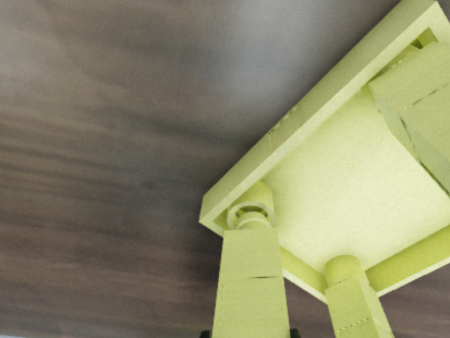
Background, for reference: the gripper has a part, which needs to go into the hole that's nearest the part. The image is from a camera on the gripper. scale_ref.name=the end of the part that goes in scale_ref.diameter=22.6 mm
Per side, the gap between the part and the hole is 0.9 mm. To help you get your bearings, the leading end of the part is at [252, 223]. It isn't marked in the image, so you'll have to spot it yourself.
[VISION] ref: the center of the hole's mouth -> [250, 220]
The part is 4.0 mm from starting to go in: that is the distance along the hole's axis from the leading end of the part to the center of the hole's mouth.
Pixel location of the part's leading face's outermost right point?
[268, 223]
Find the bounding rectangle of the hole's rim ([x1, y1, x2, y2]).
[232, 205, 269, 233]
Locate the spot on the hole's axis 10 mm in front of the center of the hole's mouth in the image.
[251, 230]
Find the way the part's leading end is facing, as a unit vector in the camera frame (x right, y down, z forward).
[0.04, -0.57, 0.82]
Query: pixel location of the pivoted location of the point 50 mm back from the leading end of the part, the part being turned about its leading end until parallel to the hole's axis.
[254, 285]
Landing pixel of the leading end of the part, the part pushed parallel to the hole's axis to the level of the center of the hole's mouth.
[252, 219]
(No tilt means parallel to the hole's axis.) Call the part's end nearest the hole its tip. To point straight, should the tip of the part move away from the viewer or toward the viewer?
toward
